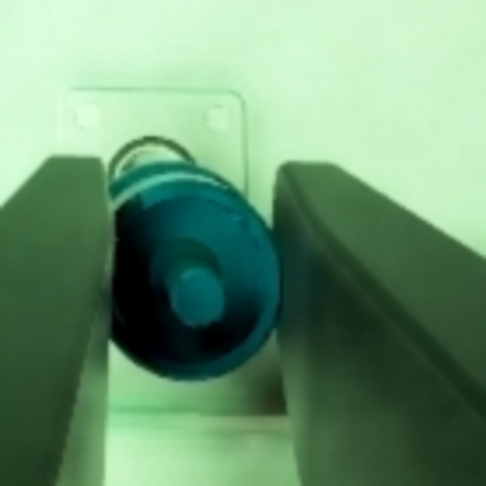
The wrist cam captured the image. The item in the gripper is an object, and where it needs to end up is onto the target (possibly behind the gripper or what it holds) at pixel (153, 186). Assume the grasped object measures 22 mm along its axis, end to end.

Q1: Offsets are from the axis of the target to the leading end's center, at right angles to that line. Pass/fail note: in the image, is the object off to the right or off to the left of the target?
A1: Off to the right
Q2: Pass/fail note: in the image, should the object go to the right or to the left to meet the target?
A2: To the left
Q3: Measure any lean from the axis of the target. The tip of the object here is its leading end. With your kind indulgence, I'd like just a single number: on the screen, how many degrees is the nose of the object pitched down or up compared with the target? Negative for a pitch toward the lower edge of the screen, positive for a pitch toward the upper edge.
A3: +4°
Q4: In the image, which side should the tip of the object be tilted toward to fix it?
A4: Right
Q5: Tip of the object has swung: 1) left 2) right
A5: 1
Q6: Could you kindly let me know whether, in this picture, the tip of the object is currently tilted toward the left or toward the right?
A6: The tip is tilted toward the left.
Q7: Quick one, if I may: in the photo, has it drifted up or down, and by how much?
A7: Down, 5.0 mm
